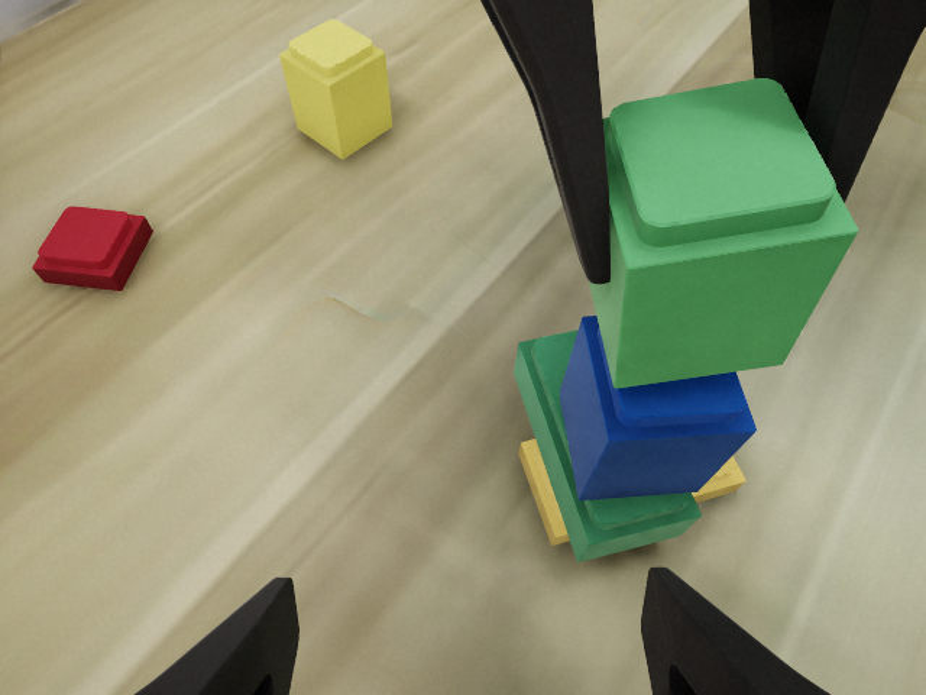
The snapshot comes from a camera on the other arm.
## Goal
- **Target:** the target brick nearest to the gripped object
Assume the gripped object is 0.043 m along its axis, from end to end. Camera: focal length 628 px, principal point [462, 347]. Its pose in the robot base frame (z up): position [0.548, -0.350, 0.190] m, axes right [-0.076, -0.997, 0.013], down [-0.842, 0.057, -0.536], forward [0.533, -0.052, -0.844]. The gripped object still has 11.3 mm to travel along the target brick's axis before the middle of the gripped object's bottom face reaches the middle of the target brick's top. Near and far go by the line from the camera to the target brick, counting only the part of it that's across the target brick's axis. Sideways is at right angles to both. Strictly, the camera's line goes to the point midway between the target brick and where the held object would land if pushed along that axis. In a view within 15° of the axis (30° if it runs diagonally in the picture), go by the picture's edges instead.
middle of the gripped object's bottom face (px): [675, 310]
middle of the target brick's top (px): [671, 359]
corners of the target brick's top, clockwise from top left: [598, 312], [714, 306], [751, 411], [623, 419]
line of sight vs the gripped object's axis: 35°
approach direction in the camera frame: [-0.01, 0.54, 0.84]
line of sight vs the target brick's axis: 36°
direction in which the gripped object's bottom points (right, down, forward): [0.15, 0.51, 0.85]
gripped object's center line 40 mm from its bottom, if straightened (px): [755, 155]
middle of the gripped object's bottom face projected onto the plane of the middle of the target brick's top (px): [660, 341]
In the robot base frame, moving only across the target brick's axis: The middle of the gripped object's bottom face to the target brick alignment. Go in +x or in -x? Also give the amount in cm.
-x, 0.48 cm
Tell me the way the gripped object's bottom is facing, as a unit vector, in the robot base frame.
[0.01, -0.17, -0.99]
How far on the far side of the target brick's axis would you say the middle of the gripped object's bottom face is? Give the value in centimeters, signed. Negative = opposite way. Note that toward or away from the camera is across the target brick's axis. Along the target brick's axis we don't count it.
0.31
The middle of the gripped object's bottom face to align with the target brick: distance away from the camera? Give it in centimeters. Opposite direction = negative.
-0.31
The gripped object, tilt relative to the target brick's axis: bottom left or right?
right
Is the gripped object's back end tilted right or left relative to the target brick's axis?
left
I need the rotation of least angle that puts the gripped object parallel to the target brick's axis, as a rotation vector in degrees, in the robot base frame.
[10, 1, 0]
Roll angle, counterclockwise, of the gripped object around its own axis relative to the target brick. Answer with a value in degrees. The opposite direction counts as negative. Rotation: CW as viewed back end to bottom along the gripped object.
0
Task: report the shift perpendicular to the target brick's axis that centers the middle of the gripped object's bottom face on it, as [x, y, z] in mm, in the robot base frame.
[-4.8, -1.2, 0.0]
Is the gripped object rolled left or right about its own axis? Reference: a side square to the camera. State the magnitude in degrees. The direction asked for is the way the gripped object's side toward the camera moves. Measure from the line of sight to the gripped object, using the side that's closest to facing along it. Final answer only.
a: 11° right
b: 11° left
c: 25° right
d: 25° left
c
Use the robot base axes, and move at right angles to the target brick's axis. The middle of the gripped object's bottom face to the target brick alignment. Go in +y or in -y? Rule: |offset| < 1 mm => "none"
-y
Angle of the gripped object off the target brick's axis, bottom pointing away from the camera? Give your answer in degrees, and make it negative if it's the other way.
6
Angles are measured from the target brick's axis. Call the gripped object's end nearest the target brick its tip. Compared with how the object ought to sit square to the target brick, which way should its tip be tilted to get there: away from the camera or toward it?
Toward it
